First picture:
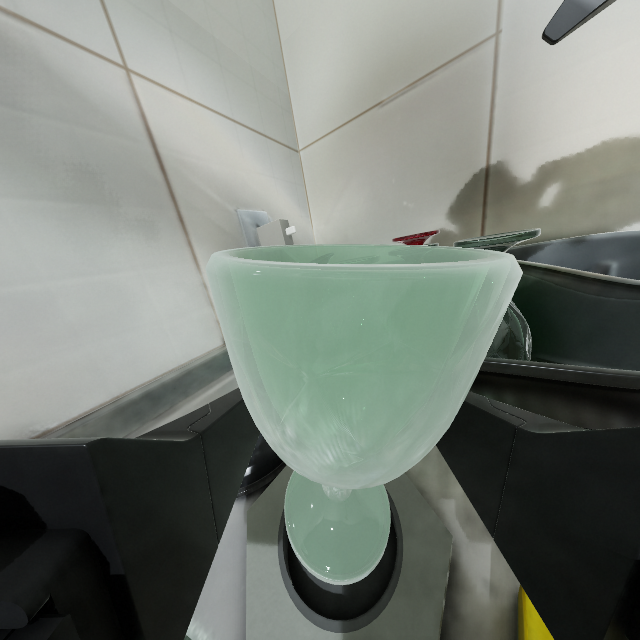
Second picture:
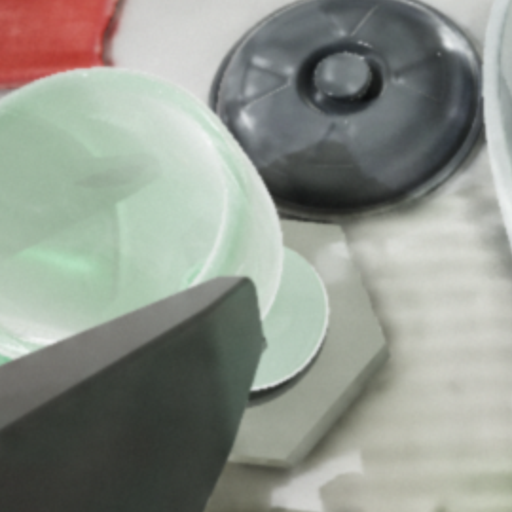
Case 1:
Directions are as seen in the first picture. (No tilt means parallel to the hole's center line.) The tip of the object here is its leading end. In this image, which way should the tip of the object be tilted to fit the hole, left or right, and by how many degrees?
Right, 9 degrees
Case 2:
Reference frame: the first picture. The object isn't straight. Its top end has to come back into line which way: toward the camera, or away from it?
away
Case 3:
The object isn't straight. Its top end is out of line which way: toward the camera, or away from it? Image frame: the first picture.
toward
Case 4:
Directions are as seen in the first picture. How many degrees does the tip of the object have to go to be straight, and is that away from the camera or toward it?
7°, toward the camera
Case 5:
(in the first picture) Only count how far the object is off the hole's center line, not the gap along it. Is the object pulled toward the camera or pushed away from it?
pushed
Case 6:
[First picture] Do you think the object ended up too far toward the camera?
No
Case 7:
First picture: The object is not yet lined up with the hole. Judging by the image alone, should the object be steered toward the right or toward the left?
Toward the left
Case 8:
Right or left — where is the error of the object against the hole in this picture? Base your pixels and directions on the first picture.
Right
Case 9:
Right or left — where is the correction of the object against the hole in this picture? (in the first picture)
Left
